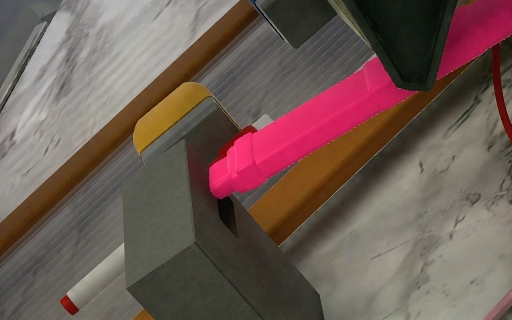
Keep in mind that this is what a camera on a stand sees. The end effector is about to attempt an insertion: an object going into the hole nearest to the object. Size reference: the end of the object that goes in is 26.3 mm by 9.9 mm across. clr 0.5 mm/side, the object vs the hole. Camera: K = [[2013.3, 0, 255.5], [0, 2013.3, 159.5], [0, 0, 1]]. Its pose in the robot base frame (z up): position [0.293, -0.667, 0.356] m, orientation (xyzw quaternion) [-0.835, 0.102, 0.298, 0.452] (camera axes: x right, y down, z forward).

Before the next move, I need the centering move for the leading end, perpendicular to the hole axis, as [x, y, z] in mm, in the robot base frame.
[0.7, -3.1, -9.5]

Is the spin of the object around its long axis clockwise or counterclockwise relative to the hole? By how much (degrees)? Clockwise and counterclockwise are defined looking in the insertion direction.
clockwise, 5°

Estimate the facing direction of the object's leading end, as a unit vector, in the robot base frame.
[-0.98, -0.21, 0.07]

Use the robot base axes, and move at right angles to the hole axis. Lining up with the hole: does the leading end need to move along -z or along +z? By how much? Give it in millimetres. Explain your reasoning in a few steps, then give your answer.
Move down in the image ≈ 9.9 mm, along [0.09, -0.42, -0.90]
Move farther from the camera ≈ 1.2 mm, along [-0.20, 0.88, -0.43]
z: 9.9 × -0.9 + 1.2 × -0.43 = -9.4 mm
So: -z, 9.4 mm

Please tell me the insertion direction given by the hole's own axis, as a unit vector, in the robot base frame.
[-0.98, -0.22, 0.00]

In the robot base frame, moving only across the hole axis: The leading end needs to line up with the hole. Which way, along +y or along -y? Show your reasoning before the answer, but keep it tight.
Move down in the image ≈ 9.9 mm, along [0.09, -0.42, -0.90]
Move farther from the camera ≈ 1.2 mm, along [-0.20, 0.88, -0.43]
y: 9.9 × -0.42 + 1.2 × 0.88 = -3.1 mm
So: -y

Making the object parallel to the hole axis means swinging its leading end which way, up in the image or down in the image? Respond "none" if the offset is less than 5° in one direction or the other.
none

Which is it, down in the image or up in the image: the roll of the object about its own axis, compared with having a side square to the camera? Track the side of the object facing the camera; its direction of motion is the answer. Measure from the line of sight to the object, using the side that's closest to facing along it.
down

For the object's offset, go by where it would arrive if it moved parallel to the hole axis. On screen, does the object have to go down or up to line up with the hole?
Down

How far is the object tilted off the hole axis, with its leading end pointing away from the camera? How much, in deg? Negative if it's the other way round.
-1
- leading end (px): (212, 184)
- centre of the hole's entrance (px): (226, 209)
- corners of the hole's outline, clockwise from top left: (214, 180), (233, 201), (238, 240), (219, 218)
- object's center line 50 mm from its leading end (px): (334, 111)
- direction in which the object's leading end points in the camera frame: [-0.84, 0.50, 0.19]
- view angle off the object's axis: 77°
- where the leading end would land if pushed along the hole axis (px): (209, 186)
